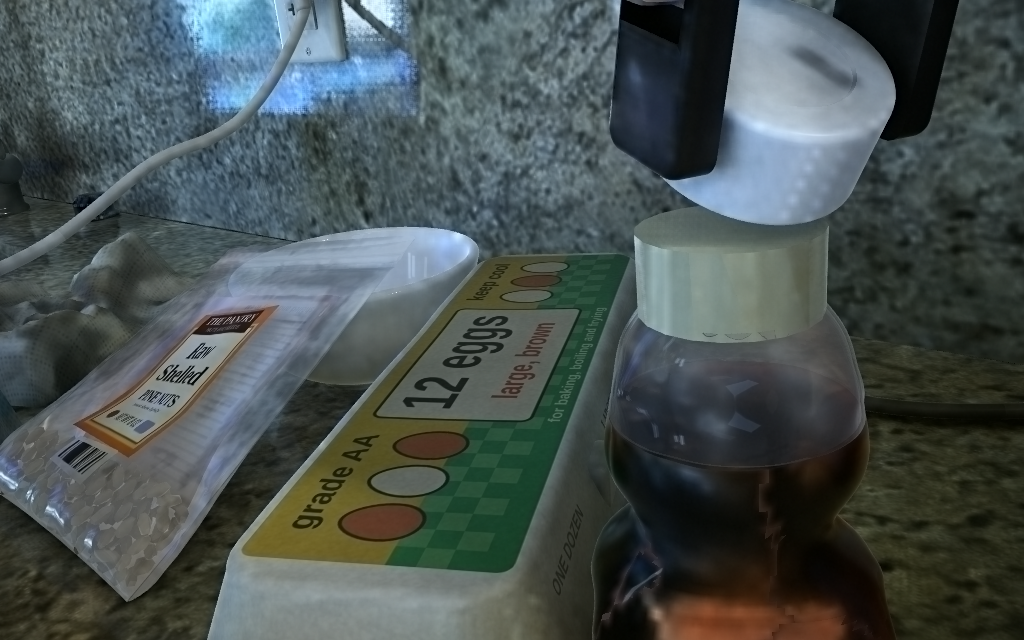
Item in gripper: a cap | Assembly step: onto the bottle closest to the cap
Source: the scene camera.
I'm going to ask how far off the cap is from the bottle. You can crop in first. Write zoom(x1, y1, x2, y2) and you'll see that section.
zoom(580, 0, 930, 350)
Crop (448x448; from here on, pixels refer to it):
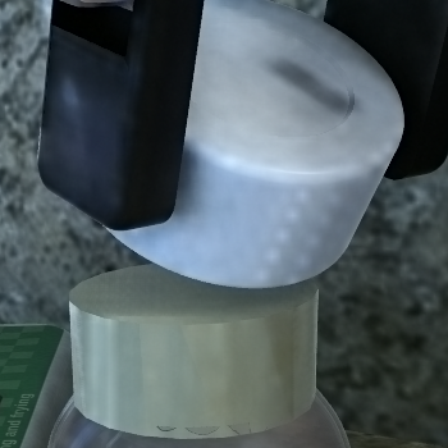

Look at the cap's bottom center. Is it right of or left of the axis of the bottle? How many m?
0.0033 m right

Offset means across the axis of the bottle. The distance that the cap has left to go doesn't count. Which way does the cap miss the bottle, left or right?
right

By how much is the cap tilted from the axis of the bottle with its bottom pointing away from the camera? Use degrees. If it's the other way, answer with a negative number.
29

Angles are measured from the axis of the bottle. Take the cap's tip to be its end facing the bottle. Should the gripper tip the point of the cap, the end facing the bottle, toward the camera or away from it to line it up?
Toward the camera

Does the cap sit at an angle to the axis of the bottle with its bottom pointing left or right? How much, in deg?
19 degrees left

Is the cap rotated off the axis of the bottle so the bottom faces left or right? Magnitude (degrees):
19 degrees left

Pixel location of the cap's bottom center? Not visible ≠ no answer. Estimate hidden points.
(212, 185)

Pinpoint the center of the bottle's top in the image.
(189, 289)

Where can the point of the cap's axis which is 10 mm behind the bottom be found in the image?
(236, 129)

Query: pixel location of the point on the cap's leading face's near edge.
(187, 278)

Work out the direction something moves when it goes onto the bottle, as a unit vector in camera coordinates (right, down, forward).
[0.09, 0.93, 0.35]

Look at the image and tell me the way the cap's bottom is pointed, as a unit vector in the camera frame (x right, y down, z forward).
[-0.13, 0.61, 0.78]

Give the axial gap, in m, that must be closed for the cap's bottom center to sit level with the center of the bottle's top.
0.0146 m

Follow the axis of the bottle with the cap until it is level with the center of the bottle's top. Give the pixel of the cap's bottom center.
(212, 284)
